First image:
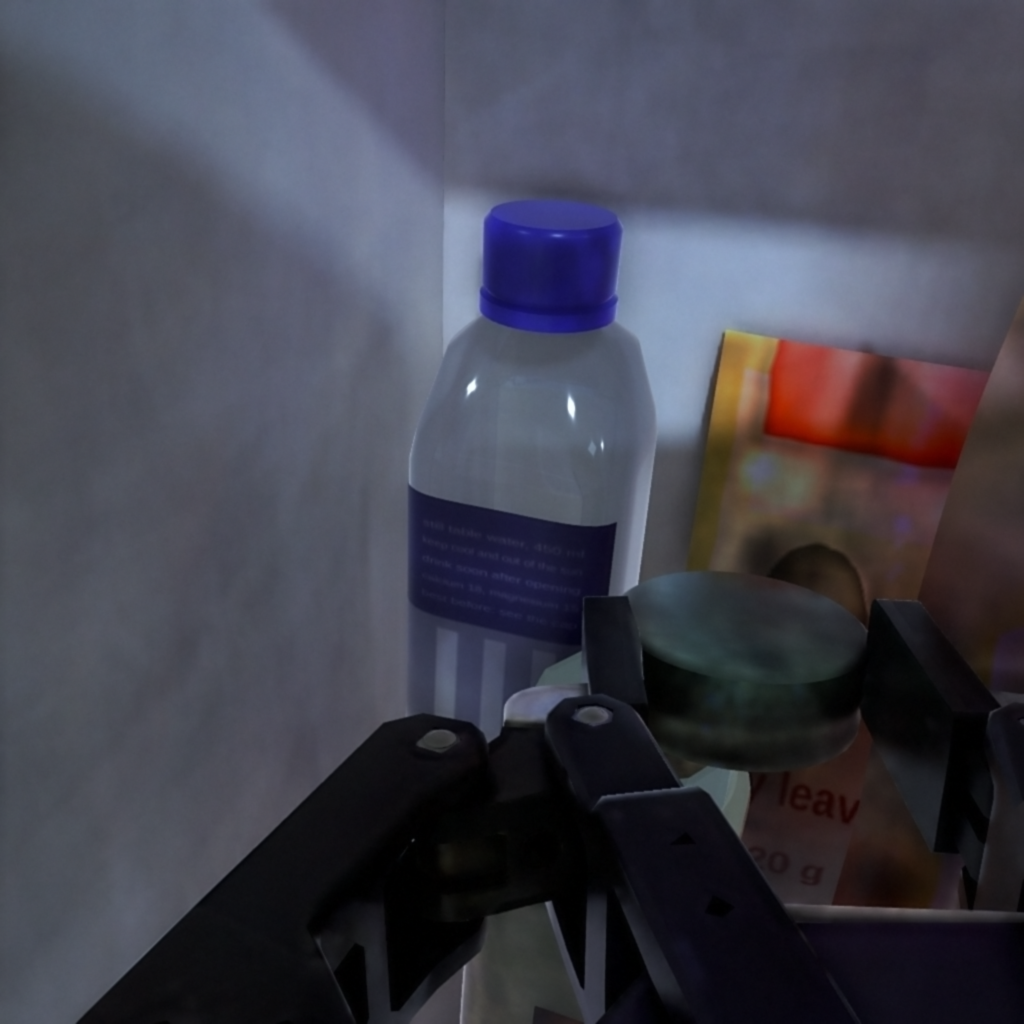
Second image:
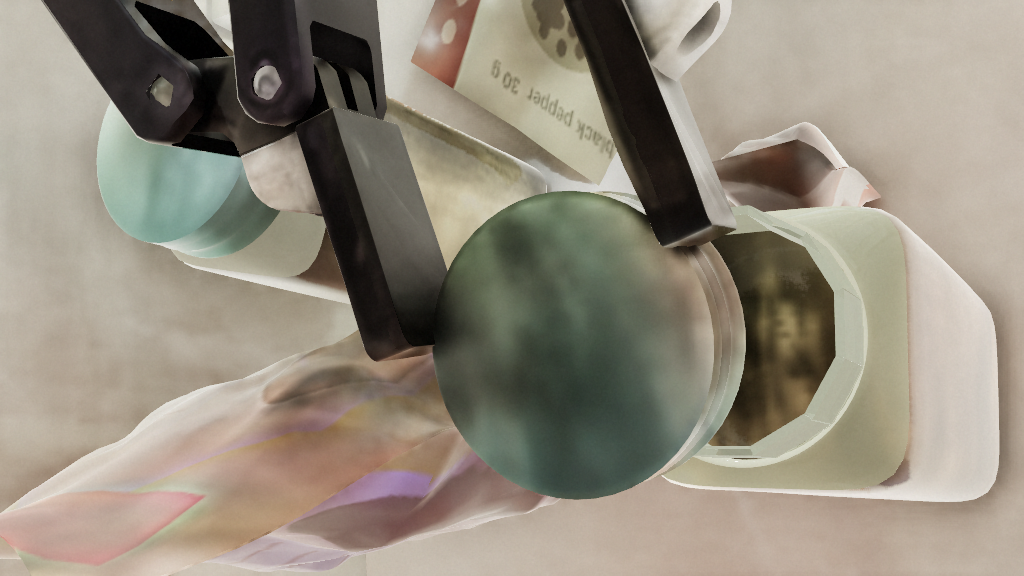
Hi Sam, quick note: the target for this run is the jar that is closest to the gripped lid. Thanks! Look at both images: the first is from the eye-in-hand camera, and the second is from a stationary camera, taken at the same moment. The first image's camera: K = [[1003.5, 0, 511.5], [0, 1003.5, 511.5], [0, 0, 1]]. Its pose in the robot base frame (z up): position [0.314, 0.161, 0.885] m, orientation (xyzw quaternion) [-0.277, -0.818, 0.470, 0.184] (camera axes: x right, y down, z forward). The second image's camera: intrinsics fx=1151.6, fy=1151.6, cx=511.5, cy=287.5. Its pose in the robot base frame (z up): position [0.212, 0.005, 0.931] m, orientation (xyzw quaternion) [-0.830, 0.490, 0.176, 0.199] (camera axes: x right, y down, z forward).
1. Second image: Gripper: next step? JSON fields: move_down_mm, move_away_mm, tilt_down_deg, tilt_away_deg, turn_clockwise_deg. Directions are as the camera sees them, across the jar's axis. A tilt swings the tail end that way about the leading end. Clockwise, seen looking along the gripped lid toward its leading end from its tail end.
{"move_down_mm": -6.7, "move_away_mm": -14.6, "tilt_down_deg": -8, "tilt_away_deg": 7, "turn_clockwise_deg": 0}
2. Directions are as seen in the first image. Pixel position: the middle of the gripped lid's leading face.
[727, 700]
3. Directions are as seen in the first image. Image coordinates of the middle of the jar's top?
[633, 711]
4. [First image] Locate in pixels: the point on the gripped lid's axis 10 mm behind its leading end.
[734, 649]
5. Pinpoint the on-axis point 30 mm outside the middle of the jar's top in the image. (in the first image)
[651, 573]
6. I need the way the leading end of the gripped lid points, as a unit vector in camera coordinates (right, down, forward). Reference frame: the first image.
[-0.05, 0.95, 0.32]
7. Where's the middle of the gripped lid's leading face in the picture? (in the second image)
[604, 338]
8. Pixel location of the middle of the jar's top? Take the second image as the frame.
[718, 329]
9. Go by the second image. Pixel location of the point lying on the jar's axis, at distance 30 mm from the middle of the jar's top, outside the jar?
[642, 300]
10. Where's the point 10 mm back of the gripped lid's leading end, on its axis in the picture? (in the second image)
[580, 341]
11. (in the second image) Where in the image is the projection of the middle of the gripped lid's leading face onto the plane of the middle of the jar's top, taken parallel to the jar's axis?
[622, 343]
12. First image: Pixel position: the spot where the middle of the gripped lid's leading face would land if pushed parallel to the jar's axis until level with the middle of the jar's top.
[722, 730]
